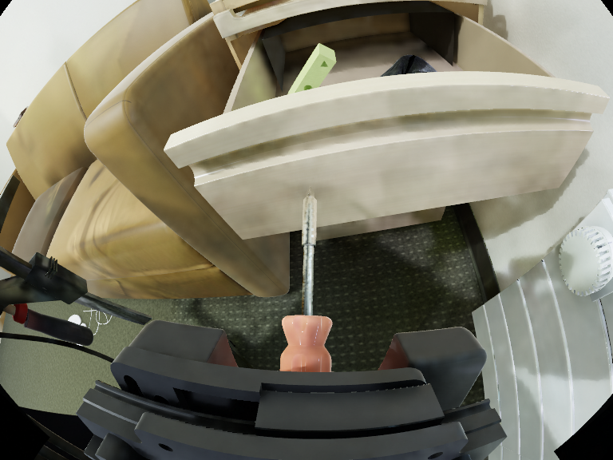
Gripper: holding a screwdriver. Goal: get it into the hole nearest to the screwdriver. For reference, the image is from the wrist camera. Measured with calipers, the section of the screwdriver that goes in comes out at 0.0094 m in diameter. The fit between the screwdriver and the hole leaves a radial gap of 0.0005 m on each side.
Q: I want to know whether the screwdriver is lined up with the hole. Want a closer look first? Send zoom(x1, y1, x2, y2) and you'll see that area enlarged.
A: zoom(190, 60, 380, 250)
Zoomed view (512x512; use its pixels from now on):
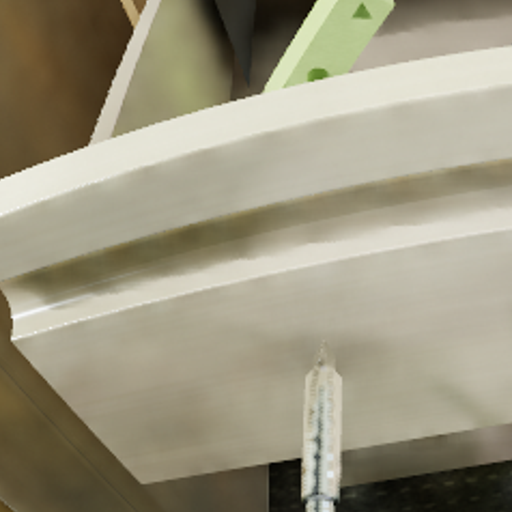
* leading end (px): [324, 342]
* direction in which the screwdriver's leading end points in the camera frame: [0.03, -0.91, 0.41]
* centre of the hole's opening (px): [318, 78]
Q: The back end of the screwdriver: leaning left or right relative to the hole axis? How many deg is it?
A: 0 degrees
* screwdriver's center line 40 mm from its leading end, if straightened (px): [321, 470]
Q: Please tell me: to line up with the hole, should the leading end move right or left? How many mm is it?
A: left, 5 mm
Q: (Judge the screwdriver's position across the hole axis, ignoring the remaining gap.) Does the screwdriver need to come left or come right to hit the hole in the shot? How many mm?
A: Left, 5 mm
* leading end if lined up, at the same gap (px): [305, 342]
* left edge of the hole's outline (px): [306, 77]
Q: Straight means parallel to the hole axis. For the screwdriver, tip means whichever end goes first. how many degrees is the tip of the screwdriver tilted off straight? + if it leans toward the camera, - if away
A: +7°
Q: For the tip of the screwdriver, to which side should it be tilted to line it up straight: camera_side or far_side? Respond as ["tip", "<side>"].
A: ["tip", "far_side"]
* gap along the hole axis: 150 mm
